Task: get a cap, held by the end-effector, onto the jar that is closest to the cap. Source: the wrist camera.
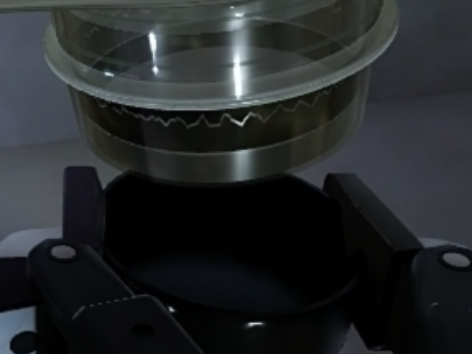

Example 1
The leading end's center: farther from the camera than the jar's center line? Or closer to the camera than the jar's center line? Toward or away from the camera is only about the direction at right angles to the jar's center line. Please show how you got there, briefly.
Leading end at [226, 223], jar at [215, 105]
Gap along the axis ≈ 29.0 mm
Pushed straight on, it lands at [220, 97]
Its miss has a component of 7.7 px farther from the camera
Scale that way ≈ 2.86 px/mm
Offset = 7.7 / 2.86 = 2.7 mm
So: Farther

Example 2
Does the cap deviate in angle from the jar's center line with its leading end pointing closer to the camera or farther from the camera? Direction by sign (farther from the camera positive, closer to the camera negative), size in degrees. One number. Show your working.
Leading end at [226, 223]
10 mm back along its center line: [219, 263]
If it were straight, that would be at [227, 261]
The difference has a component of 2.6 px closer to the camera
At about 3.27 px/mm, that's 2.6 / 3.27 = 0.8 mm
Its tail end leans asin(0.8 / 10) = 5° that way, so its leading end points farther from the camera
So: 5

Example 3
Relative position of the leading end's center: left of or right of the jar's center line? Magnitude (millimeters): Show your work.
Leading end at [226, 223], jar at [215, 105]
Gap along the axis ≈ 29.0 mm
Pushed straight on, it lands at [220, 97]
Its miss has a component of 5.4 px right
Scale that way ≈ 5.8 px/mm
Offset = 5.4 / 5.8 = 0.9 mm
So: Right, 0.9 mm

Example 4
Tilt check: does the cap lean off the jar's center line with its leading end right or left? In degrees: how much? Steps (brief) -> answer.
Leading end at [226, 223]
10 mm back along its center line: [219, 263]
If it were straight, that would be at [227, 261]
The difference has a component of 8.6 px left
At about 4.93 px/mm, that's 8.6 / 4.93 = 1.7 mm
Its tail end leans asin(1.7 / 10) = 10° that way, so its leading end points right
So: Right, 10 degrees
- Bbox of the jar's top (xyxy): [79, 42, 364, 188]
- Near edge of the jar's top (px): [219, 189]
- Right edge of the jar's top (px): [364, 95]
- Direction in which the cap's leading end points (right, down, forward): [0.02, -0.85, -0.53]
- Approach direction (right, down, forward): [-0.16, -0.81, -0.56]
